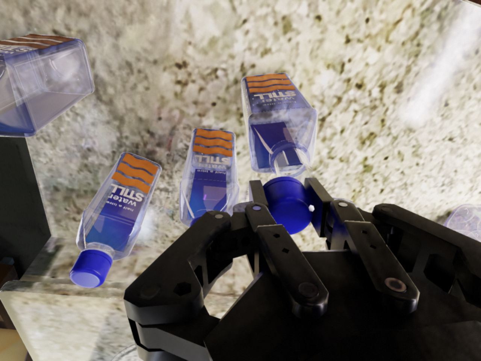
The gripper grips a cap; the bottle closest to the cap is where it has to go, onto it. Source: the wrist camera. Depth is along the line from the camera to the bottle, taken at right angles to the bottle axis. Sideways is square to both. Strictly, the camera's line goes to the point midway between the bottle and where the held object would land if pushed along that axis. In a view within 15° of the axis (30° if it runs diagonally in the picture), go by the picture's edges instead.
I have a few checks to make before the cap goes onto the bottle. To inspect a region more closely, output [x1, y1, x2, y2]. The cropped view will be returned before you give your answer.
[200, 130, 320, 250]
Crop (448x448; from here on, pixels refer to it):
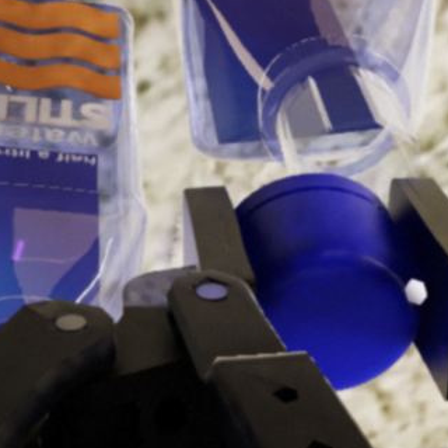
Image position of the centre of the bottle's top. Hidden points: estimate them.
(357, 173)
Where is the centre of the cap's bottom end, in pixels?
(305, 247)
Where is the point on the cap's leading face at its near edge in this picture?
(280, 178)
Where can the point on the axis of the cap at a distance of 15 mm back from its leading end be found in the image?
(320, 302)
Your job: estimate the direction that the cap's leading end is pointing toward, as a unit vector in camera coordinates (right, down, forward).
[-0.04, -0.55, 0.83]
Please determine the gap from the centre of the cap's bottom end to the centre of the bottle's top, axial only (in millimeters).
19
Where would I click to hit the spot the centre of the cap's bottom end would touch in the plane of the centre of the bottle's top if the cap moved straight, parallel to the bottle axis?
(287, 184)
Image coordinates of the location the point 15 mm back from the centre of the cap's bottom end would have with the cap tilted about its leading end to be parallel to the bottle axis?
(321, 304)
